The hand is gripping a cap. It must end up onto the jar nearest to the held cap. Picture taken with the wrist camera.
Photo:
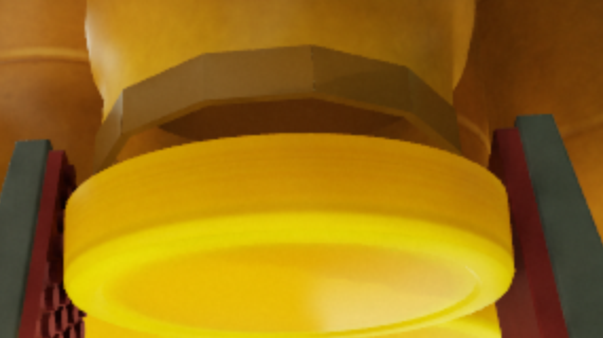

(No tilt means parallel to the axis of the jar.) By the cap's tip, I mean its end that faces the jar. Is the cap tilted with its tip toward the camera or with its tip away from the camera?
It's tilted 6° with its tip toward the camera.
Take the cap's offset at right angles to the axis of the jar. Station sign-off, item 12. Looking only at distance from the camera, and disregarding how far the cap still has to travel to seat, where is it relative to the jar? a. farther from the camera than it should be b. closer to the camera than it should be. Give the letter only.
b
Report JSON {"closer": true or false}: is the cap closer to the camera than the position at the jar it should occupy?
{"closer": true}
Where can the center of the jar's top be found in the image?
[277, 187]
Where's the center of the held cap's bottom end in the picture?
[284, 219]
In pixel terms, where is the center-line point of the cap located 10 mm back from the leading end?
[286, 292]
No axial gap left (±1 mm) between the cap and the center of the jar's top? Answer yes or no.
no
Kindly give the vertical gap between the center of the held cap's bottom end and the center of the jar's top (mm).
6.9 mm
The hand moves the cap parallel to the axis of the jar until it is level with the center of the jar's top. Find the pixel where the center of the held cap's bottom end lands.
[282, 174]
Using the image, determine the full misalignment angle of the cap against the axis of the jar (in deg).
6°
